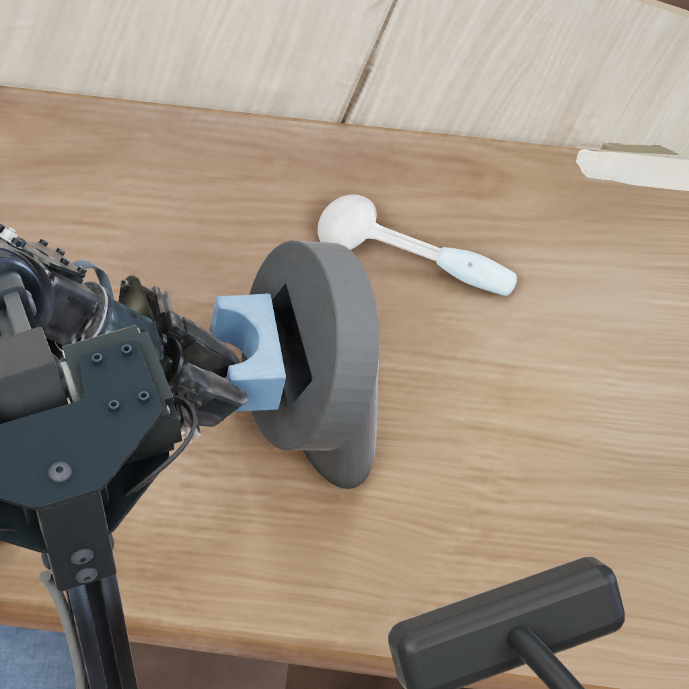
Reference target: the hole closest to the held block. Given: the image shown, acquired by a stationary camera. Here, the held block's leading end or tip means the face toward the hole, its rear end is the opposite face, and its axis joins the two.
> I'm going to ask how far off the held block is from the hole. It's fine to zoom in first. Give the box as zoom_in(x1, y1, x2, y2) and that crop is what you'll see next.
zoom_in(140, 250, 370, 480)
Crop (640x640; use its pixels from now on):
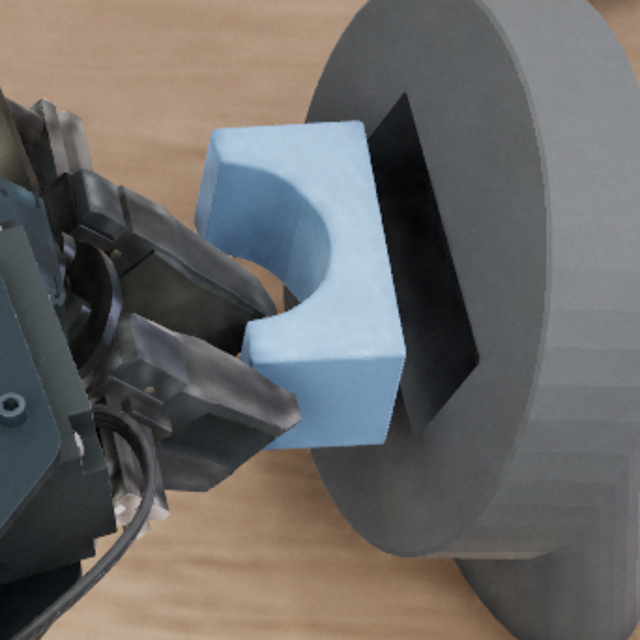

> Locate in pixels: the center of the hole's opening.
(410, 264)

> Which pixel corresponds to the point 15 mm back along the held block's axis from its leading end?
(300, 282)

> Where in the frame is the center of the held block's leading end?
(374, 281)

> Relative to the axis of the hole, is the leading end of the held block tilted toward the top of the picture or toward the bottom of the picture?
Up

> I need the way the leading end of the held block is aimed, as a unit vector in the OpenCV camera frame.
[0.97, -0.01, 0.22]

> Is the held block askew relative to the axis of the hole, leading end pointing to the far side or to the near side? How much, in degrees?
16 degrees to the near side

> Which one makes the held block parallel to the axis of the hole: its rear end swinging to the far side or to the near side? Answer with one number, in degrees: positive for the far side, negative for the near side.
-16

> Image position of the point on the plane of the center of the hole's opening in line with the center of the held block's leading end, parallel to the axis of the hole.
(415, 282)

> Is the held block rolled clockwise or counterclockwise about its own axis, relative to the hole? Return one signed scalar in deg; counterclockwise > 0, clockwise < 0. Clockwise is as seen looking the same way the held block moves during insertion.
8
